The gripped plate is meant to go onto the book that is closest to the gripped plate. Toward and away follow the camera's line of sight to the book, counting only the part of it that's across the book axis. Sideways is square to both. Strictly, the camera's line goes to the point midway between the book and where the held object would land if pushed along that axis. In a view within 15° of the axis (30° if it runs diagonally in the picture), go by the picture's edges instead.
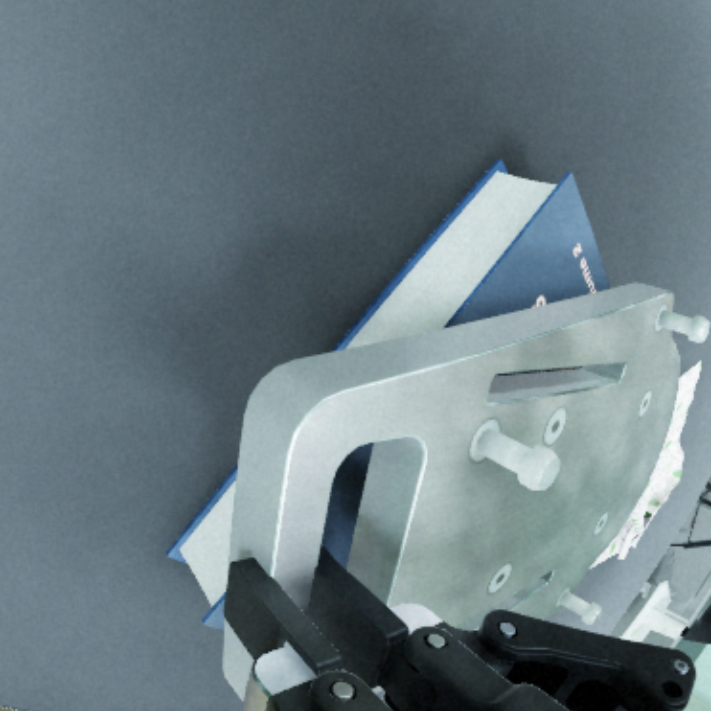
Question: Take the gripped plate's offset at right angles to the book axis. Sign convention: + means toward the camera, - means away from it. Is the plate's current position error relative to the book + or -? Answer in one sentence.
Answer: The error is +.

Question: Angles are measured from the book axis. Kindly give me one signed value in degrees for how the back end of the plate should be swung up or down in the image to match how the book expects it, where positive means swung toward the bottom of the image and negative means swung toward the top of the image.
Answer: +4.4°

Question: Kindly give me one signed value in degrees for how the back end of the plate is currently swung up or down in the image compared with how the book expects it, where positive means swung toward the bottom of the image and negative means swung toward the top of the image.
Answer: -4.4°

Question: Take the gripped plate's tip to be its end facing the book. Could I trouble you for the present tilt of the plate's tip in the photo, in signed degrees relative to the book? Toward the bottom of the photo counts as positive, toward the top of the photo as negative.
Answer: +4.4°

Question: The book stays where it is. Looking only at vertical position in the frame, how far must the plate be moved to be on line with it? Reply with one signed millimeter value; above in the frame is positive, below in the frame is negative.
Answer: -9.5 mm

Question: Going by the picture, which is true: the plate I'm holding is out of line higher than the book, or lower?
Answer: higher

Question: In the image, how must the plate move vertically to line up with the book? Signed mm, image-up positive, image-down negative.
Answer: -9.5 mm
